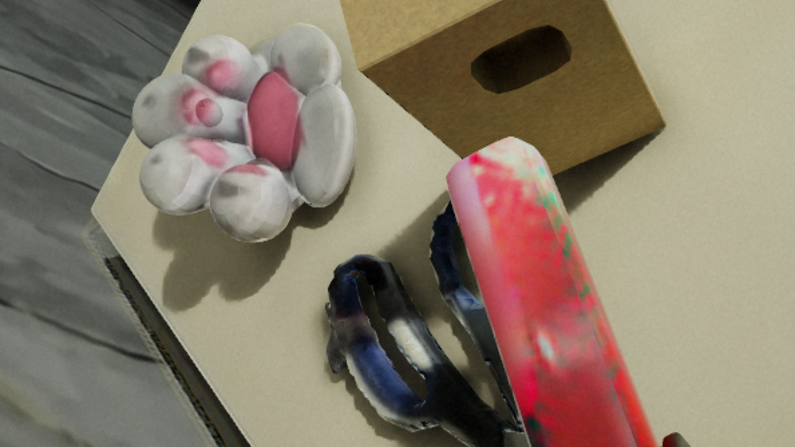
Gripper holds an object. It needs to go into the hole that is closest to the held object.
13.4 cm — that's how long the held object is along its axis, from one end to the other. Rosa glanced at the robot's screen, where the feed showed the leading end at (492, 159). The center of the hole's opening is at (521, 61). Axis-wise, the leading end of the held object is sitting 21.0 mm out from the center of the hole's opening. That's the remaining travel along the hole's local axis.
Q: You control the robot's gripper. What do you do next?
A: Swing the object's tail end 6° farther from the camera, pivoting on its leading end. Move the object 14 mm right and 1 mm closer to the camera. Then slide it straight in.
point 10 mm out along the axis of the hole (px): (534, 96)
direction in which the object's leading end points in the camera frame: [-0.26, -0.83, 0.49]
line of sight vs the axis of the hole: 58°
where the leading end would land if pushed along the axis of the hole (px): (467, 83)
